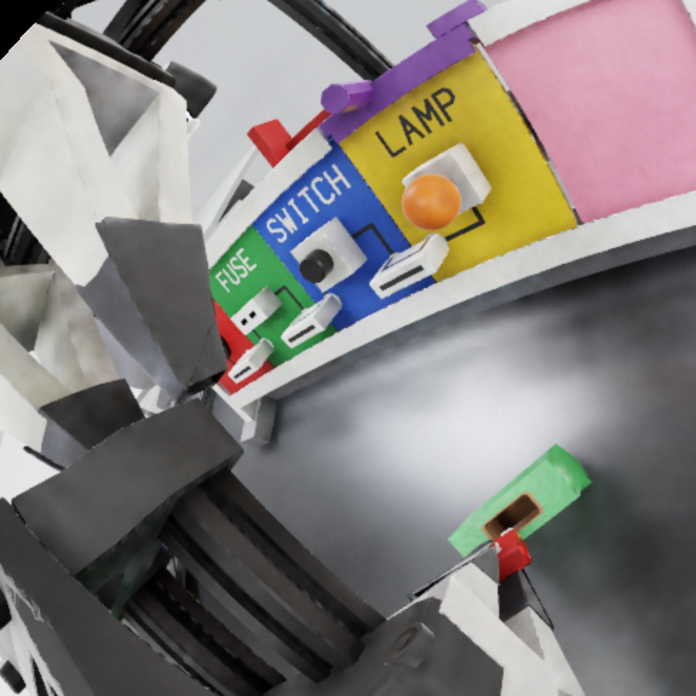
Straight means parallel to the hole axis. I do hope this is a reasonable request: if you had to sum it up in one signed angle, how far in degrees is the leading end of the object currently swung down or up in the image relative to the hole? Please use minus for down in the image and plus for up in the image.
+2°
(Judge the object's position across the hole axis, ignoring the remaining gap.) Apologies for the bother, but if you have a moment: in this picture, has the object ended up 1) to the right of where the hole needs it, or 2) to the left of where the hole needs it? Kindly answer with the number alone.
2
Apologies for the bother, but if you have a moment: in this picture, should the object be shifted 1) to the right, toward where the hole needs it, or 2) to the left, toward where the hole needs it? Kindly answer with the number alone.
1
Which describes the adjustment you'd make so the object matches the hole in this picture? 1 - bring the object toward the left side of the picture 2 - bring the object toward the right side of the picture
2
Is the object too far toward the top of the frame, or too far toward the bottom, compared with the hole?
Too far toward the bottom
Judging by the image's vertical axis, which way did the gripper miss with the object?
Down
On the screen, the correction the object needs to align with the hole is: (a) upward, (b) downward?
(a) upward
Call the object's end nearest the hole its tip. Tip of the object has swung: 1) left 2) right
1
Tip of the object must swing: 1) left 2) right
2
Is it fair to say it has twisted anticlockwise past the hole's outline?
No
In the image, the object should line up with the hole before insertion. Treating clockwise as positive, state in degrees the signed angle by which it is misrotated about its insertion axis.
+9°
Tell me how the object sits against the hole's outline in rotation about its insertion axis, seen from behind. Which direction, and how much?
Clockwise, 9 degrees
